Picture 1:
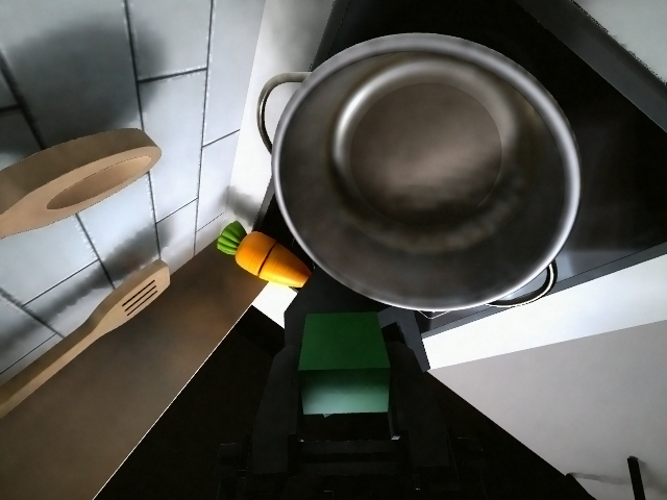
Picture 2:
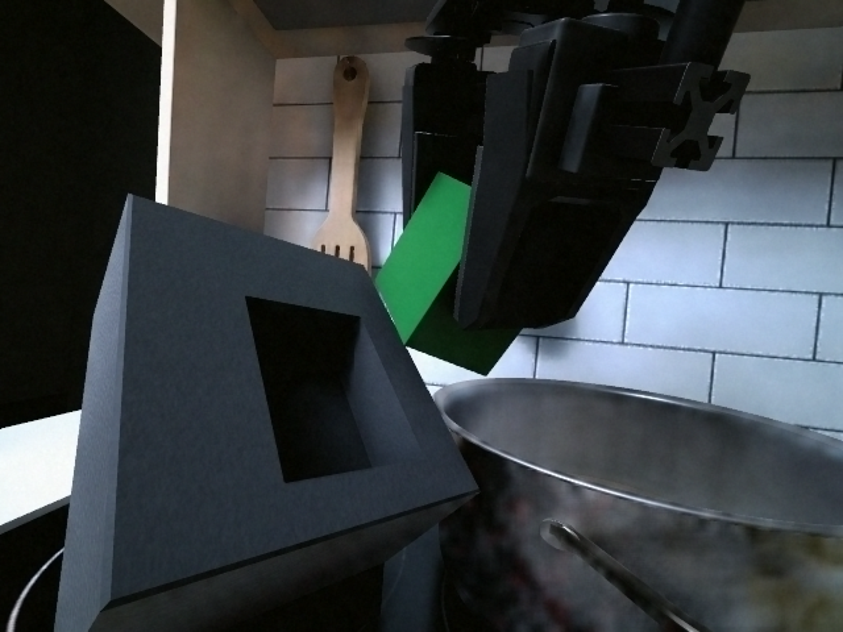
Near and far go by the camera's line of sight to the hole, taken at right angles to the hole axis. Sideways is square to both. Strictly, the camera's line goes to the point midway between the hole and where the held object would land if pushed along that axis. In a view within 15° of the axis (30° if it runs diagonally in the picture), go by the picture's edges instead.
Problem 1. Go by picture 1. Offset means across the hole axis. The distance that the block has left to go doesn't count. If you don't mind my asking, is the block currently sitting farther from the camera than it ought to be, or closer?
closer
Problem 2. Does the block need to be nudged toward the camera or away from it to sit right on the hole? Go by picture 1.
Away from it
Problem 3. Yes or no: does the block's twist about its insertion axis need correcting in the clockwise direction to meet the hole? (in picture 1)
No
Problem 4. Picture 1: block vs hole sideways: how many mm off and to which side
14.3 mm, left
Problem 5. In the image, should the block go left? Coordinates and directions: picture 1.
No
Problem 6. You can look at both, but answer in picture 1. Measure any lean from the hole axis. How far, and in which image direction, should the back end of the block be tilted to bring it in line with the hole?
11° to the right
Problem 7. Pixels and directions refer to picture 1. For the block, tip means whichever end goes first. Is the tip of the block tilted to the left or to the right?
The tip is tilted to the right.
